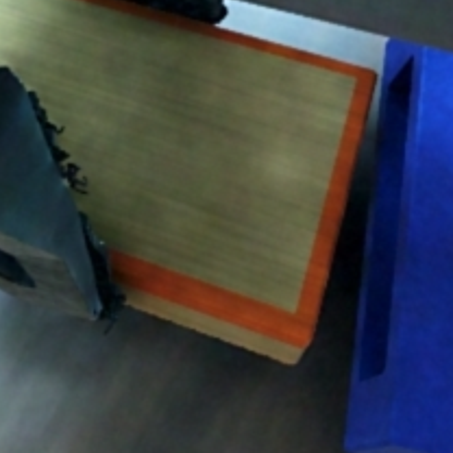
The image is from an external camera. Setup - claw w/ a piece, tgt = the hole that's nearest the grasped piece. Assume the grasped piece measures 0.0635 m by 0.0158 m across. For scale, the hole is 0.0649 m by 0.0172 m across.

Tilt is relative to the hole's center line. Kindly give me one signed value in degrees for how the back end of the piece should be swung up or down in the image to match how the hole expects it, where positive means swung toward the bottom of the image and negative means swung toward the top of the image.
+6.0°
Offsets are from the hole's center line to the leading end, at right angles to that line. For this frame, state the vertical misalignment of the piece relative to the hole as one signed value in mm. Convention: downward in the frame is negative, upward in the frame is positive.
-1.5 mm
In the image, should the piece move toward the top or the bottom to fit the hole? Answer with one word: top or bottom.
top
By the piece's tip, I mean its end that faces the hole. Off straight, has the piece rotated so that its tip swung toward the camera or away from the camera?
Toward the camera
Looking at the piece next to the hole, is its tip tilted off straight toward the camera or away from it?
Its tip is tilted off toward the camera.
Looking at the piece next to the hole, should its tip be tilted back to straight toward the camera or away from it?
Its tip should be tilted back away from the camera.
